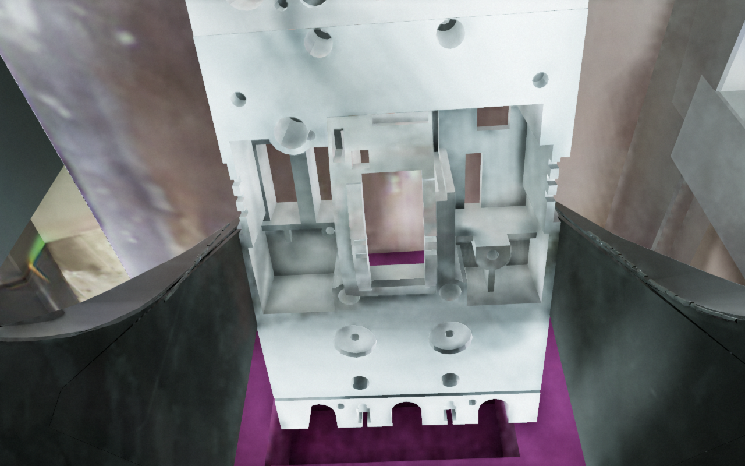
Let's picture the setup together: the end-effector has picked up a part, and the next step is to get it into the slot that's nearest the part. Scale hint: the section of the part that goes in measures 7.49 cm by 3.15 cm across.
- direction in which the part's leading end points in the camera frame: [0.07, 0.84, 0.53]
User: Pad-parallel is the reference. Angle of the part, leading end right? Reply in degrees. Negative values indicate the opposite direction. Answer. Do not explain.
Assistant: 1
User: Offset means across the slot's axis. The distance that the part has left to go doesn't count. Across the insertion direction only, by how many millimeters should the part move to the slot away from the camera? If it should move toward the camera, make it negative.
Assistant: -3 mm
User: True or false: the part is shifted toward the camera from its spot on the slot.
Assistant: False
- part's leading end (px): (405, 385)
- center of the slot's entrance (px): (389, 408)
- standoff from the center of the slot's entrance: 9 mm
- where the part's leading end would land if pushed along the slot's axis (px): (407, 399)
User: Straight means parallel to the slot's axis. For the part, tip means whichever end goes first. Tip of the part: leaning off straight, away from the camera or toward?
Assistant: Toward
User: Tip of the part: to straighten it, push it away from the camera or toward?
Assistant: Away
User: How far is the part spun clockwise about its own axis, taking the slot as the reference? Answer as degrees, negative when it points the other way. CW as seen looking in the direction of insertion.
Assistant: 0
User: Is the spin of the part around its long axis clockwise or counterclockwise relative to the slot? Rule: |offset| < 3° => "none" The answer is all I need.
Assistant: none
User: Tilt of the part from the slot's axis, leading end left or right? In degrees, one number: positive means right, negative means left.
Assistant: -1
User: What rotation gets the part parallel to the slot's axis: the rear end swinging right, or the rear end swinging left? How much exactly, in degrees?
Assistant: left, 1°
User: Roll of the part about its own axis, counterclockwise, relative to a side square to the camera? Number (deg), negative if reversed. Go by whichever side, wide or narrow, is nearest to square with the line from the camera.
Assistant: -1
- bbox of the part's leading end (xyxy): [281, 347, 536, 429]
